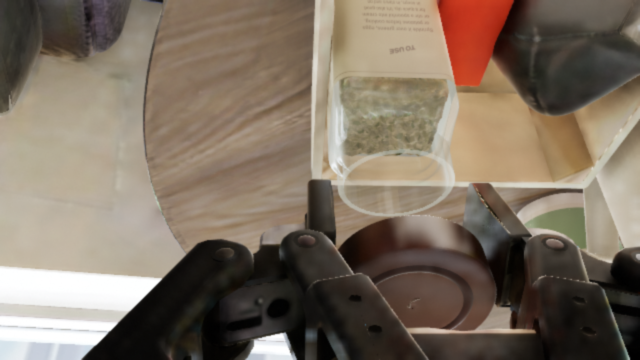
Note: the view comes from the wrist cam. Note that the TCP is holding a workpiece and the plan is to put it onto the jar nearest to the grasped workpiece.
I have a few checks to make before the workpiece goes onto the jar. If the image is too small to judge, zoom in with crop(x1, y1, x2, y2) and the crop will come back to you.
crop(270, 40, 580, 350)
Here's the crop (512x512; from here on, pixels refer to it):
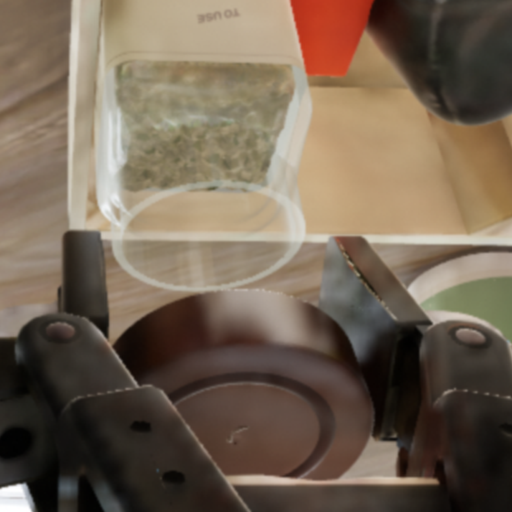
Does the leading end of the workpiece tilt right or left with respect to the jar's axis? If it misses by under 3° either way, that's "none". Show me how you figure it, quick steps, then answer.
Leading end at [226, 381]
10 mm back along its center line: [234, 427]
If it were straight, that would be at [232, 436]
The difference has a component of 2.7 px right
At about 6.09 px/mm, that's 2.7 / 6.09 = 0.4 mm
Its rear end leans asin(0.4 / 10) = 2° that way, so its leading end points left
Answer: none
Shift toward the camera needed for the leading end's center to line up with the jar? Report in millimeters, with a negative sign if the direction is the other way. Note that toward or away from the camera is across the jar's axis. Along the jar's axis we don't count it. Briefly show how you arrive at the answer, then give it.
Leading end at [226, 381], jar at [208, 240]
Gap along the axis ≈ 33.4 mm
Pushed straight on, it lands at [207, 226]
Its miss has a component of 14.7 px toward the camera
Scale that way ≈ 2.9 px/mm
Offset = 14.7 / 2.9 = 5.1 mm
Answer: -5.1
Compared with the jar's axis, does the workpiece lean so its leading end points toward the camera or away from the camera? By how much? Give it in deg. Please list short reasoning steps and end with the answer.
If it were straight, the workpiece would be seen about 64° from end-on
It's seen about 49° from end-on
Its rear end leans 64 - 49 = 15° toward the camera, so its leading end points away from the camera
Answer: 15° away
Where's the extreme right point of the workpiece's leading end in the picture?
[355, 365]
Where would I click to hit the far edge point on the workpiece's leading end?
[236, 460]
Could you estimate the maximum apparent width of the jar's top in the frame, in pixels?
193
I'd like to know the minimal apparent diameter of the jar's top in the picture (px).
109
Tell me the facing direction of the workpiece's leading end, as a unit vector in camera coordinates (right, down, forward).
[-0.01, -0.62, 0.78]
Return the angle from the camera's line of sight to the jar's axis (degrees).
56
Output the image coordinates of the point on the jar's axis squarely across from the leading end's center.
[226, 394]
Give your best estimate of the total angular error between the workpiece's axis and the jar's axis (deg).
16
